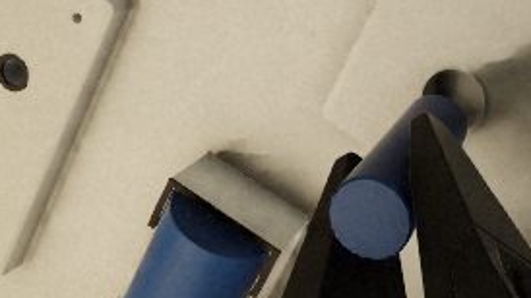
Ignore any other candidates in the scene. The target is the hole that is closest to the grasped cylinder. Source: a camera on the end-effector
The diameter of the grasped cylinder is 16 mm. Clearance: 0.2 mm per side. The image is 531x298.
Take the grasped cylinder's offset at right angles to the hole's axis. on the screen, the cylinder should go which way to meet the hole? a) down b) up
b
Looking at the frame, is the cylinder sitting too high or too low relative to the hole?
Too low
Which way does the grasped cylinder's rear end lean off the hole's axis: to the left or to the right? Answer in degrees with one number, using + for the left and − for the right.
0
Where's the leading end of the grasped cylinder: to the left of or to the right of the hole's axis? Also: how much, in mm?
1.8 mm left
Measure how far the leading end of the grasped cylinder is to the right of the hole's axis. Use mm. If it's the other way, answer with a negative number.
-1.8
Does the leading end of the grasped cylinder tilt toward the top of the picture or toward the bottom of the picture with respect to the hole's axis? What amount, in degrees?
1 degree up
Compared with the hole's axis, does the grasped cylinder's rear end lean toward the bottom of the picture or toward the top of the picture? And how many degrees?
1 degree down
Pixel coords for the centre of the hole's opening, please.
(453, 100)
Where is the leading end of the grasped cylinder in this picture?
(436, 124)
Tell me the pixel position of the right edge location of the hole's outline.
(484, 102)
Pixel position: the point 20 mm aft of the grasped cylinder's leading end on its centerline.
(413, 156)
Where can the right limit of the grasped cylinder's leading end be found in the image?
(467, 127)
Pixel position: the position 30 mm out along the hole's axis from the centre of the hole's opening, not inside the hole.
(424, 141)
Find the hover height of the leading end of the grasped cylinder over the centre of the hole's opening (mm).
11.8
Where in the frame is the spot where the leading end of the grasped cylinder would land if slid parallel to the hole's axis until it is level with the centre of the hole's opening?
(446, 110)
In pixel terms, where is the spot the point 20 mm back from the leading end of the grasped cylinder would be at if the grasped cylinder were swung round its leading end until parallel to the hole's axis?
(414, 155)
